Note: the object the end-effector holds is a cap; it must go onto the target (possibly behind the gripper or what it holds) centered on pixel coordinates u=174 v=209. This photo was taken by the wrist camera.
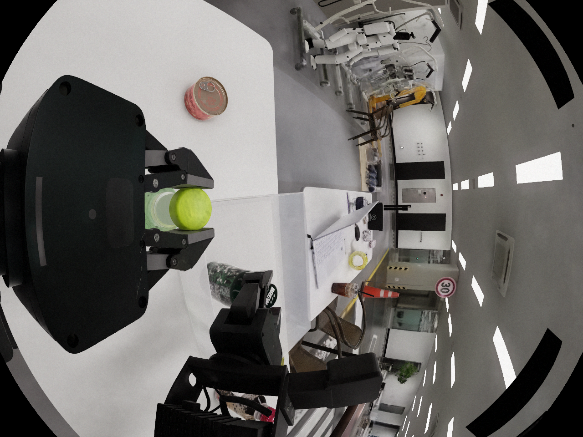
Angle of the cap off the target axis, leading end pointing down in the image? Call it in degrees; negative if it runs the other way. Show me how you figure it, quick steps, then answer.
Leading end at (187, 208)
10 mm back along its center line: (194, 208)
If it were straight, that would be at (194, 208)
The difference has a component of 0.1 px down in the image
At about 1.45 px/mm, that's 0.1 / 1.45 = 0.1 mm
Its back end leans asin(0.1 / 10) = 1° that way, so its leading end points up in the image
Answer: -1
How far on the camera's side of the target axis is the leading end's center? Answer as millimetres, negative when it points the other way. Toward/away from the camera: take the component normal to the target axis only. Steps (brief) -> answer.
Leading end at (187, 208), target at (174, 209)
Gap along the axis ≈ 25.3 mm
Pushed straight on, it lands at (172, 209)
Its miss has a component of 2.0 px toward the camera
Scale that way ≈ 1.05 px/mm
Offset = 2.0 / 1.05 = 1.9 mm
Answer: 1.9
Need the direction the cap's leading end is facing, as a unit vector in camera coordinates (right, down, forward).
[-0.82, -0.02, 0.57]
